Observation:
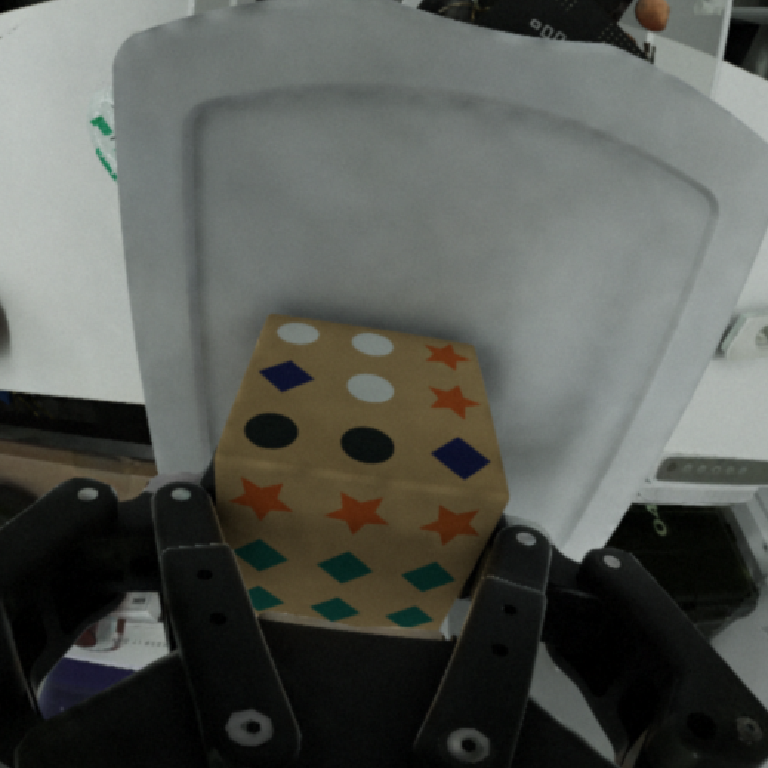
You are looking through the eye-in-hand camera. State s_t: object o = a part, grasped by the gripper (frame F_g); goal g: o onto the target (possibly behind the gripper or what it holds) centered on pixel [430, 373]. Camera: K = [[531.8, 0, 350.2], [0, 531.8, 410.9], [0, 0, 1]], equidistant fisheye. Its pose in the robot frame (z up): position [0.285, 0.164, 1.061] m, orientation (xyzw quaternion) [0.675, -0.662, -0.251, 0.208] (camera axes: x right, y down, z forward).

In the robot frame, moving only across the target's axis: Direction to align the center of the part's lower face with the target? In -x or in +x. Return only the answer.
+x
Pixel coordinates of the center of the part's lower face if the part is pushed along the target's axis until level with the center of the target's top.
(358, 403)
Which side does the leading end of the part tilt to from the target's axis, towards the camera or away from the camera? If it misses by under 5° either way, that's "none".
none
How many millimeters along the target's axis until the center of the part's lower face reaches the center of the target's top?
3 mm
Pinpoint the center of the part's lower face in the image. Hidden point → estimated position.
(357, 408)
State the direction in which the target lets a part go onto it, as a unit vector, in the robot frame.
[0.00, 0.00, -1.00]
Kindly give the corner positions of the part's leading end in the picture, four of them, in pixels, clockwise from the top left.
(268, 310), (475, 343), (428, 486), (260, 462)
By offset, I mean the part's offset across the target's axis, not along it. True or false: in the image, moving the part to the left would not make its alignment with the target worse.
False
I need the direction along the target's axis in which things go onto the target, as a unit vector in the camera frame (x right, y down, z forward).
[0.06, -0.61, 0.79]
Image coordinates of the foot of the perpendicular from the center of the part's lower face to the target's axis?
(431, 378)
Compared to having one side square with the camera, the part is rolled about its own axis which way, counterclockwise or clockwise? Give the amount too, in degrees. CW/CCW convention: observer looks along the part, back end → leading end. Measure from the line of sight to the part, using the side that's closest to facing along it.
5° clockwise
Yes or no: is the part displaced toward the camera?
No
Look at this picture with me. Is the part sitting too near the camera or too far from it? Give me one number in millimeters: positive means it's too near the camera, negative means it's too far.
-11 mm
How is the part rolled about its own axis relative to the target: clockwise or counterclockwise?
Clockwise
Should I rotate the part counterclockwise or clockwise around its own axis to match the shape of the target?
Counterclockwise
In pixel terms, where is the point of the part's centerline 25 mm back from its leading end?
(353, 466)
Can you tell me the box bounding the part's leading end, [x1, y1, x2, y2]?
[260, 310, 475, 486]
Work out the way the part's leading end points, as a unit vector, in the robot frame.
[0.00, 0.01, -1.00]
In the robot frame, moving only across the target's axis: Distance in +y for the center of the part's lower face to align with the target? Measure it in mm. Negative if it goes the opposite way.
-21
